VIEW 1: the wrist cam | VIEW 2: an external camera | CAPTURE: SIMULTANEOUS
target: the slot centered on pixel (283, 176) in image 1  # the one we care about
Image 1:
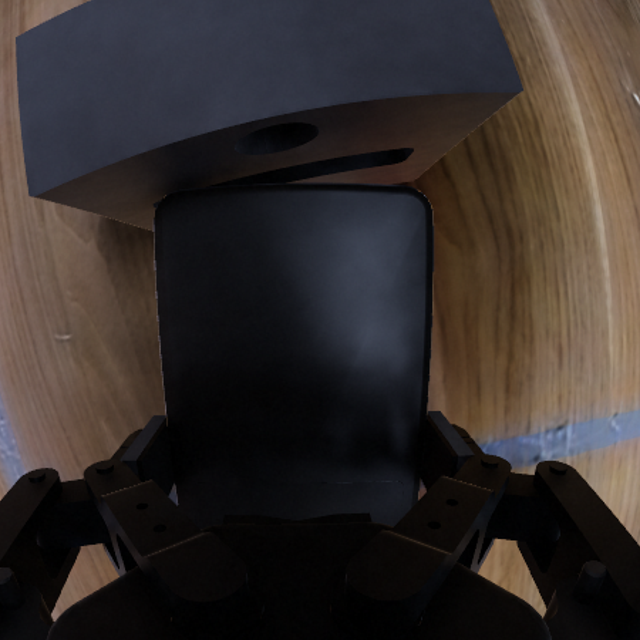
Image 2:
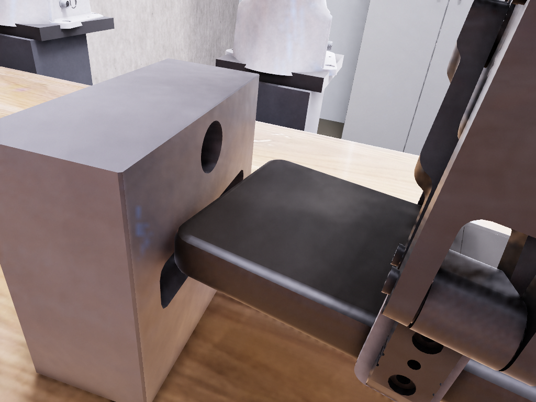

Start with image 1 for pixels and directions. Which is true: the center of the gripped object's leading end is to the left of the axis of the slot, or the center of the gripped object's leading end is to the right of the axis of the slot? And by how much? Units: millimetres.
Right, 2.3 mm
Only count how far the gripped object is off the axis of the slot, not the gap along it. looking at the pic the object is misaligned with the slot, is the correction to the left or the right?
to the left
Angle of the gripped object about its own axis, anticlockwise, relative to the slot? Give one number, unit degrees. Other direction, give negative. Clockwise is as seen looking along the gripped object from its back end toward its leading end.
-1
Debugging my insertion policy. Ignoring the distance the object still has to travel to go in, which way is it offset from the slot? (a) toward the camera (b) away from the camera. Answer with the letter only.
a
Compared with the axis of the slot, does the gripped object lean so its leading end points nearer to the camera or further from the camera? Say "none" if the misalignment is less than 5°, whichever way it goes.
none
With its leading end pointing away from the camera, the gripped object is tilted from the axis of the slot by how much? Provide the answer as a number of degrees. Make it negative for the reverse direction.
-1
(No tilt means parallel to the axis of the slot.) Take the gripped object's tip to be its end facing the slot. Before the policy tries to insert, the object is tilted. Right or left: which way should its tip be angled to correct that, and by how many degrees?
Left, 11 degrees
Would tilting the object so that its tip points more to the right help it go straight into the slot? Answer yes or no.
no
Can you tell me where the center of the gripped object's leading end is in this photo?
(292, 185)
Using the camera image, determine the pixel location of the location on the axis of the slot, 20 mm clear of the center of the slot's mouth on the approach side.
(296, 231)
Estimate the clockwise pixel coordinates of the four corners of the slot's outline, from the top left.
(148, 204), (418, 146), (403, 163), (167, 213)
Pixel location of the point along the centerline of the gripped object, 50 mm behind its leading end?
(295, 346)
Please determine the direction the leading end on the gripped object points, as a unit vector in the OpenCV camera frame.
[-0.02, -0.96, -0.28]
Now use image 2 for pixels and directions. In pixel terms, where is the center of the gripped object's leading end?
(228, 201)
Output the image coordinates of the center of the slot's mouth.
(210, 227)
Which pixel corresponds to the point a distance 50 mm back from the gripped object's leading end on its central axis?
(336, 244)
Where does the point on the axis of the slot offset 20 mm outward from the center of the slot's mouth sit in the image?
(251, 238)
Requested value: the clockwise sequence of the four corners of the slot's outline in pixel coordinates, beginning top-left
(244, 166), (241, 200), (161, 314), (159, 270)
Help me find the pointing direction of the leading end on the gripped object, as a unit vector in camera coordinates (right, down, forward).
[-0.88, -0.34, 0.34]
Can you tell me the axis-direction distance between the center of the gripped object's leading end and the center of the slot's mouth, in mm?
7.4 mm
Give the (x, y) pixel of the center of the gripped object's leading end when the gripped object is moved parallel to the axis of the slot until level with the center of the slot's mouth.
(212, 197)
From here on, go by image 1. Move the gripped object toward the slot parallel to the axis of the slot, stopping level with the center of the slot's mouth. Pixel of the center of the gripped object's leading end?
(287, 163)
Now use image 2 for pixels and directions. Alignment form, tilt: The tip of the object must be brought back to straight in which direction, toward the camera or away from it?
The tip must be brought back 8° toward the camera.
